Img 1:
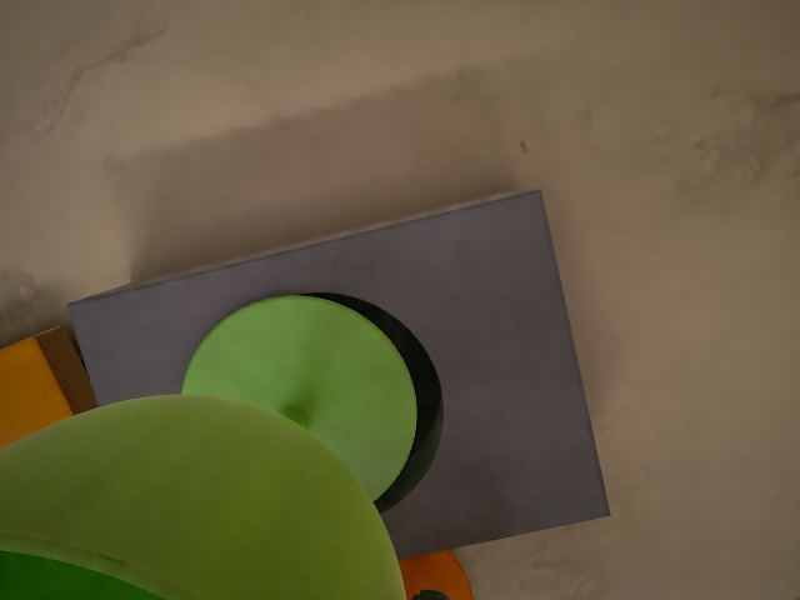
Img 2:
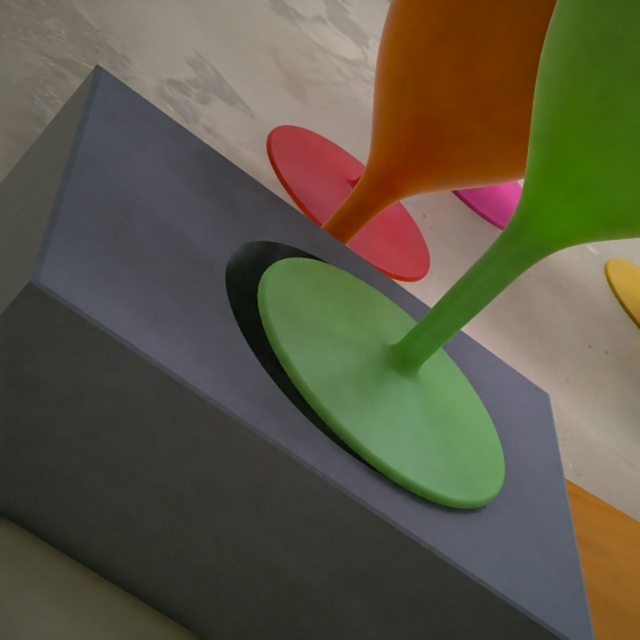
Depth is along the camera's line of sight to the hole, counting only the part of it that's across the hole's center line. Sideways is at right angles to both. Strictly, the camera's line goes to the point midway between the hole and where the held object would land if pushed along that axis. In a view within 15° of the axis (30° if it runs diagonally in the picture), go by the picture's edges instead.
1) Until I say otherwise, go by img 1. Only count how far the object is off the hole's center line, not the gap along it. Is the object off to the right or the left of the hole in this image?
The left
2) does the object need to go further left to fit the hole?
no
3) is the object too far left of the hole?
yes
